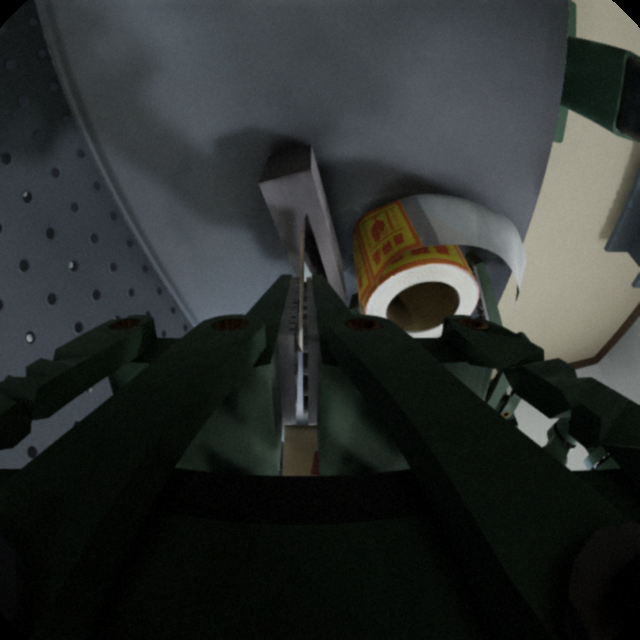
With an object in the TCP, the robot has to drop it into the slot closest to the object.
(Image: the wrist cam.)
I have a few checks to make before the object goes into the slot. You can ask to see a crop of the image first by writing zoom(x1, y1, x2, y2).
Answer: zoom(240, 160, 400, 320)
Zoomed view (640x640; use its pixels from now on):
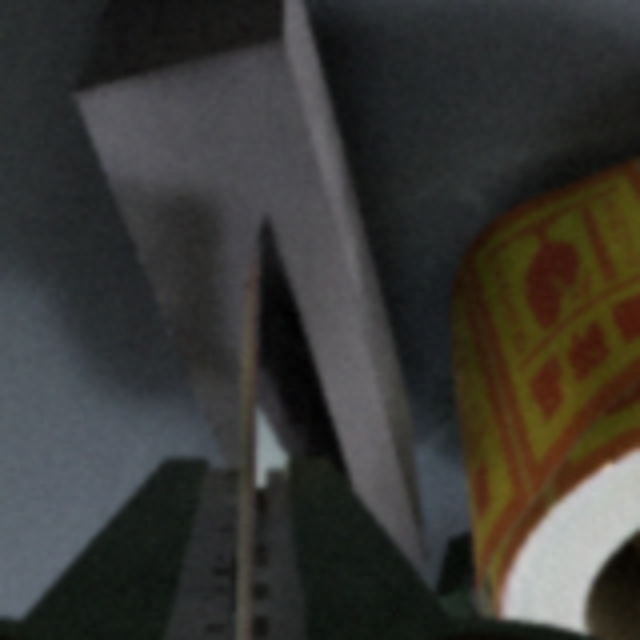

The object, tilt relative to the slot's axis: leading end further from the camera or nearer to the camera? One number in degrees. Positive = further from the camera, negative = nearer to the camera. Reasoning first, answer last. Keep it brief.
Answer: Leading end at (285, 400)
10 mm back along its center line: (286, 459)
If it were straight, that would be at (285, 453)
The difference has a component of 6.4 px further from the camera
At about 6.17 px/mm, that's 6.4 / 6.17 = 1.0 mm
Its back end leans asin(1.0 / 10) = 6° that way, so its leading end points nearer to the camera
Final answer: -6

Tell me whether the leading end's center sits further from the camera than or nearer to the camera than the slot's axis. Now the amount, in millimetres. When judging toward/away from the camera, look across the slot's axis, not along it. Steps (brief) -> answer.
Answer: Leading end at (285, 400), slot at (288, 395)
Gap along the axis ≈ 2.9 mm
Pushed straight in, it lands at (285, 385)
Its miss has a component of 9.9 px nearer to the camera
Scale that way ≈ 6.05 px/mm
Offset = 9.9 / 6.05 = 1.6 mm
Final answer: Nearer, 1.6 mm

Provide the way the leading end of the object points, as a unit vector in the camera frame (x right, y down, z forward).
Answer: [-0.03, -0.84, 0.54]
